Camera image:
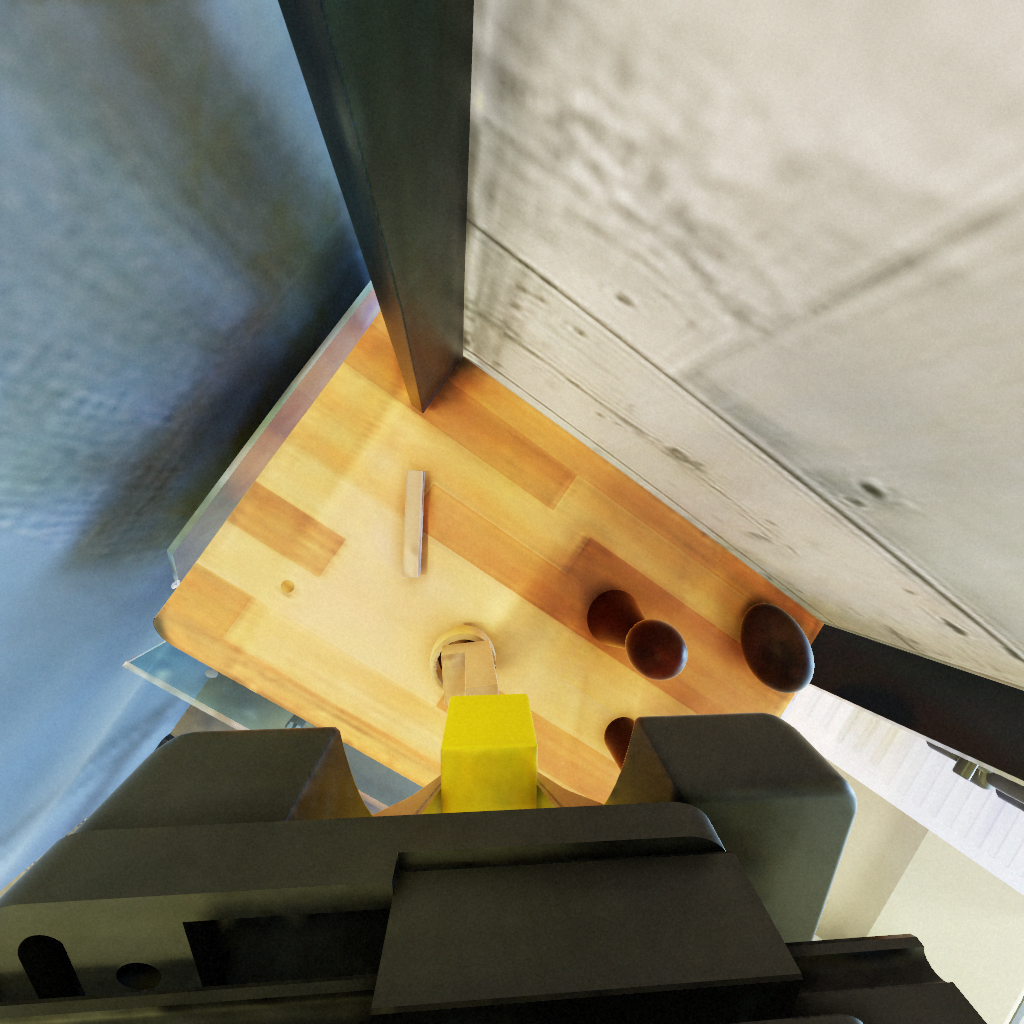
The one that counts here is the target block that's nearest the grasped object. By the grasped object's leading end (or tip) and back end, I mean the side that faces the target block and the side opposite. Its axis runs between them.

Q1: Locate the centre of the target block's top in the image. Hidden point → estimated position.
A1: [483, 716]

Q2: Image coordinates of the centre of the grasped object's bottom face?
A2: [489, 769]

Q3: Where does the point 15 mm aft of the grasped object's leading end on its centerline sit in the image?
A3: [489, 803]

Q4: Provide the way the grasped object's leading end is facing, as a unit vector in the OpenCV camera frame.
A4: [-0.06, -0.08, 0.99]

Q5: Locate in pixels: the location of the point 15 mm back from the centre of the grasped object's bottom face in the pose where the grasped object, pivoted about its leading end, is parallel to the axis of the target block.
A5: [492, 801]

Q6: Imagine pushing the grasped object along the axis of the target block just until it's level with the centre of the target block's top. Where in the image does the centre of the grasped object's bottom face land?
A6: [483, 716]

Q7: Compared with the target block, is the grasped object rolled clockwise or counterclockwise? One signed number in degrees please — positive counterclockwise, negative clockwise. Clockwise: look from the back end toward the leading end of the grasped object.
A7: -4

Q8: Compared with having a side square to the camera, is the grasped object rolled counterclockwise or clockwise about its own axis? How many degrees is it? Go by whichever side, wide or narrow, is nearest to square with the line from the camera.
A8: 0 deg

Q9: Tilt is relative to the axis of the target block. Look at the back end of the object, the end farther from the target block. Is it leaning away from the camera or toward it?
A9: Away

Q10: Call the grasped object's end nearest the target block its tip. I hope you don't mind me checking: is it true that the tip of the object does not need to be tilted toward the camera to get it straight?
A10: Yes

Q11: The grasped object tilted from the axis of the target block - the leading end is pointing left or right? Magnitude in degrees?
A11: Right, 4 deg

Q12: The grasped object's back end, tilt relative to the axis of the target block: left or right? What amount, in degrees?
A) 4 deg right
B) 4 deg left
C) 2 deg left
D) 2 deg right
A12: B
